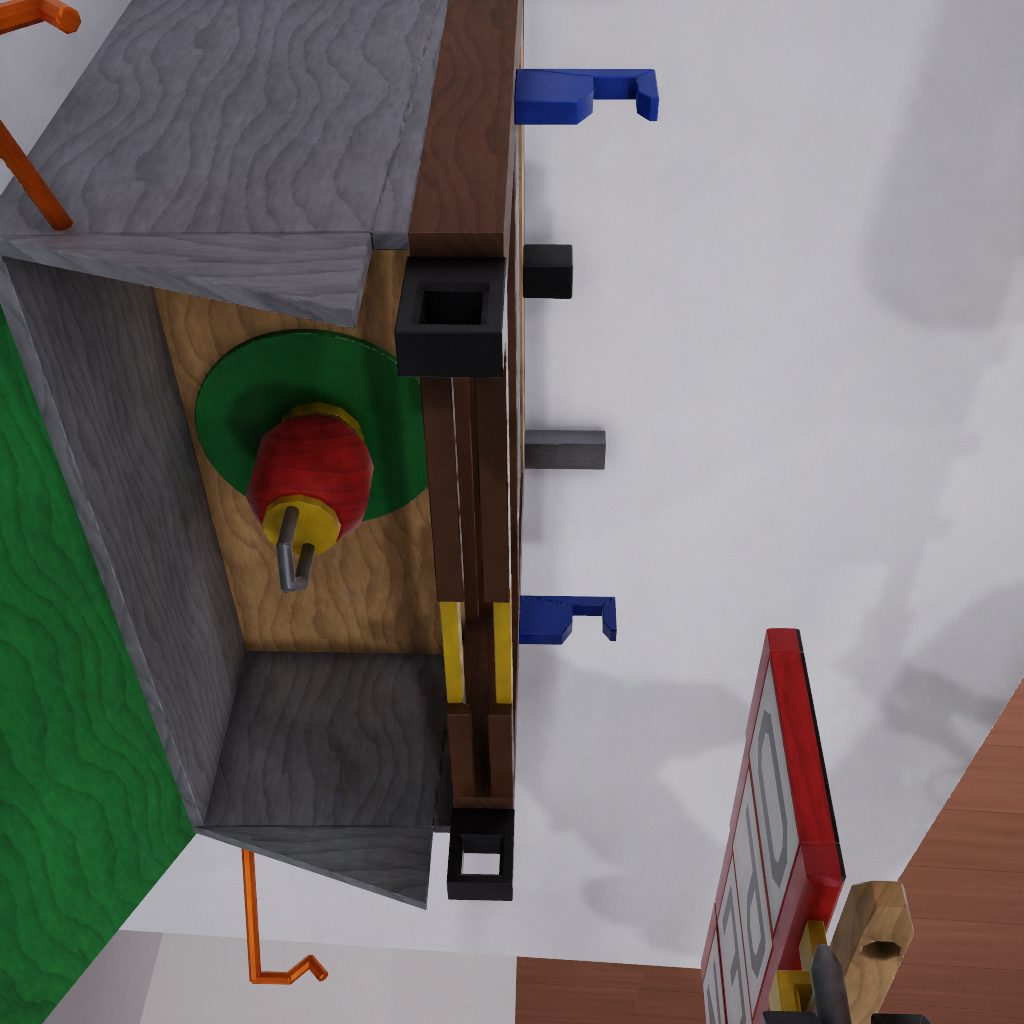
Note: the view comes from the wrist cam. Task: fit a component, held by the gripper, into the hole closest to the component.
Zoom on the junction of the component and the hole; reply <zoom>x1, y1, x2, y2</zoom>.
<zoom>690, 764, 950, 1024</zoom>
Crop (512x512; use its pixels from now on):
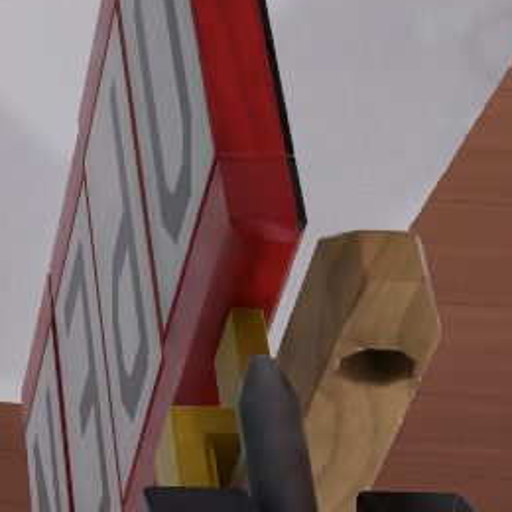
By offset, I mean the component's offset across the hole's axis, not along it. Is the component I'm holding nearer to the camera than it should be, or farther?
It's nearer than it should be.
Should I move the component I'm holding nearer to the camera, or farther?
I should move it farther.
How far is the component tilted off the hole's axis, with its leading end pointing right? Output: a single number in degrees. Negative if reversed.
+1
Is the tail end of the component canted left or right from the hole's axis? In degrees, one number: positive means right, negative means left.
-1
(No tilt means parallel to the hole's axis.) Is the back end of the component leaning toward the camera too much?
No
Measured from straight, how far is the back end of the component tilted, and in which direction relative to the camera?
4°, away from the camera
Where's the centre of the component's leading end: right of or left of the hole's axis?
left
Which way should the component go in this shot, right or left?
It should go right.
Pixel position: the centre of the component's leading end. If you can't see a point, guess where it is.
[261, 357]
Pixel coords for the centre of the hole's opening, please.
[374, 367]
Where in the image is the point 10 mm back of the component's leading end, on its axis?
[279, 477]
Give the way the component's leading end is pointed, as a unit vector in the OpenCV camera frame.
[0.02, -0.74, 0.67]
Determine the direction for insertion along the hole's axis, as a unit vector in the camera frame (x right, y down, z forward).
[0.03, -0.69, 0.72]
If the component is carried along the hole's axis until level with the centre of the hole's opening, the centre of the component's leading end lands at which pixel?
[258, 339]
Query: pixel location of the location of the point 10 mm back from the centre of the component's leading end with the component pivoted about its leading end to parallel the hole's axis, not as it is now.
[280, 474]
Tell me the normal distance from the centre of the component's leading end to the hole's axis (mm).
11.8
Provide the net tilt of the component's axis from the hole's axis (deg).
4
